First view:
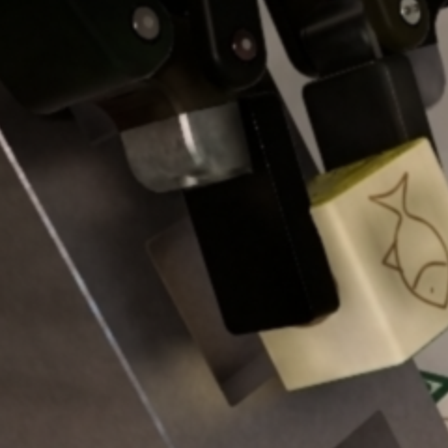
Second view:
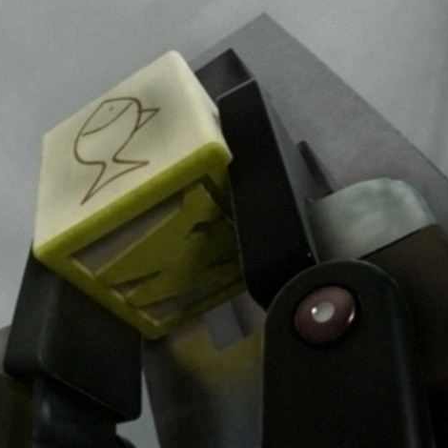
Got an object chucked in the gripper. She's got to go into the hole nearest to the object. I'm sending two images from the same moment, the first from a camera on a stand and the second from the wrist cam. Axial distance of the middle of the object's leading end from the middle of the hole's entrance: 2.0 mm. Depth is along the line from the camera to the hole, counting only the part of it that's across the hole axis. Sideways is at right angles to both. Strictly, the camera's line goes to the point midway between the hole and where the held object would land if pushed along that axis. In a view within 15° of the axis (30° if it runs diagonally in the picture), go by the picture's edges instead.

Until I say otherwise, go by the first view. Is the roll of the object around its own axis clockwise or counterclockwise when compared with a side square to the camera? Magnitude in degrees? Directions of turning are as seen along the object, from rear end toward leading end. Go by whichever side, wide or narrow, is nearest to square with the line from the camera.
Counterclockwise, 12°
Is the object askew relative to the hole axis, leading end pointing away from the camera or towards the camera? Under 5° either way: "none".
none
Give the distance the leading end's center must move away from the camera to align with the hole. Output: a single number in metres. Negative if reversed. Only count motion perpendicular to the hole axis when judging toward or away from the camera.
-0.011
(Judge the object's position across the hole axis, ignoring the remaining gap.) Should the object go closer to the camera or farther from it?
Closer
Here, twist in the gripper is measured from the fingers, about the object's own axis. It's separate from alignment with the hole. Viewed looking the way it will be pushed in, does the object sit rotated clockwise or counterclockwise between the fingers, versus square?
counterclockwise
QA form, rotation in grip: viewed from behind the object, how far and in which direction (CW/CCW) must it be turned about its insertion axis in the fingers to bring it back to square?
8° CW
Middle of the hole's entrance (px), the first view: (245, 286)
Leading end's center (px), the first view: (300, 283)
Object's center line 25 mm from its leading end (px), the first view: (396, 255)
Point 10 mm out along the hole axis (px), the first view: (282, 274)
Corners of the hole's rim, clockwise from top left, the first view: (141, 240), (258, 170), (339, 327), (230, 408)
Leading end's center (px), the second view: (205, 242)
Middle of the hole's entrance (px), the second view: (266, 236)
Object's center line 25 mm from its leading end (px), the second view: (128, 156)
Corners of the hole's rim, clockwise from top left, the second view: (174, 222), (304, 139), (388, 249), (215, 352)
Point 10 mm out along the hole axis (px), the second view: (241, 205)
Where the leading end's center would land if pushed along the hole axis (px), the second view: (210, 247)
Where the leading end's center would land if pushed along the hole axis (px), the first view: (293, 285)
